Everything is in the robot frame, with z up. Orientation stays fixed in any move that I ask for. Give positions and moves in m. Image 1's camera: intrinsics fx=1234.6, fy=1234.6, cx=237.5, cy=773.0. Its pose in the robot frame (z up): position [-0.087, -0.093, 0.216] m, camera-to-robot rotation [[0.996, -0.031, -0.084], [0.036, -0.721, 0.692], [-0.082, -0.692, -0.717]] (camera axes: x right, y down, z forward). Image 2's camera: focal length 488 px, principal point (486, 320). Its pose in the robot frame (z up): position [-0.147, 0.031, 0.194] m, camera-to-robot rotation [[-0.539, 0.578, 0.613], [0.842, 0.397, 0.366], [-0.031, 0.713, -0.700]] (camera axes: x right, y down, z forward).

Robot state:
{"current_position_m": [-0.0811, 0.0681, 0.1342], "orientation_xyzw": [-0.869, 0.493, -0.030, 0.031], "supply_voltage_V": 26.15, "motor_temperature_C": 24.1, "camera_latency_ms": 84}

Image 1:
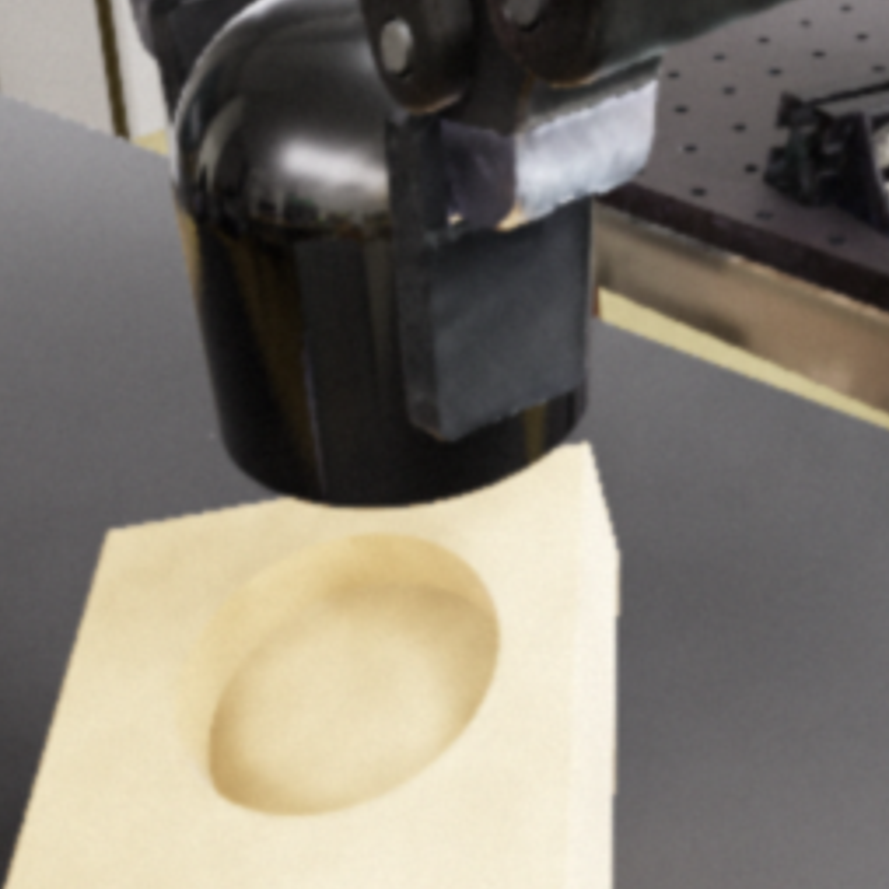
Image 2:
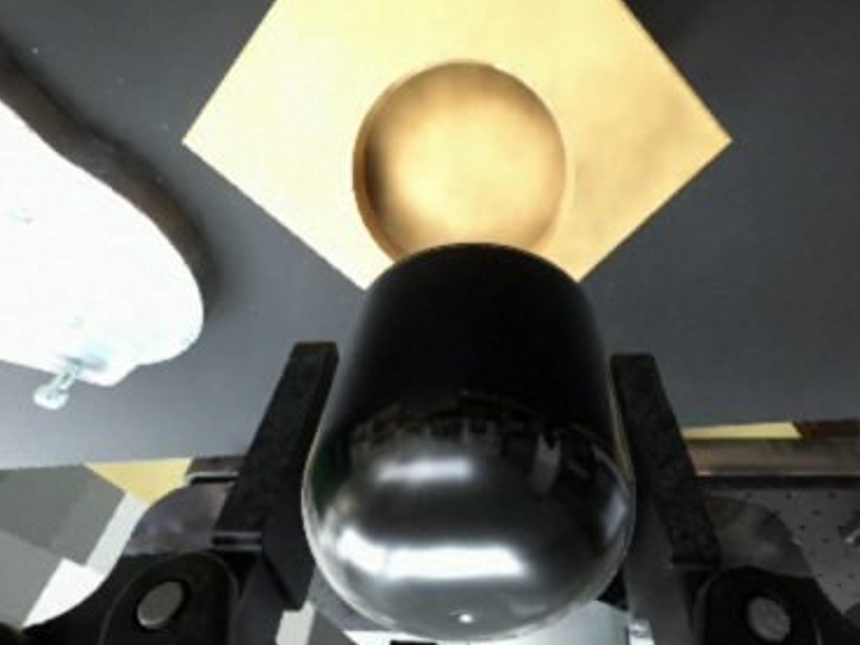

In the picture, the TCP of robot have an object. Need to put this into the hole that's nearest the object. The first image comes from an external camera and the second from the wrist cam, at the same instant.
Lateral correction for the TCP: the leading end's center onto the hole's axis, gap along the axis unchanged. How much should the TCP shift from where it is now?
[-0.0215, -0.0182, -0.0107]

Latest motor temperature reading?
24.1 C
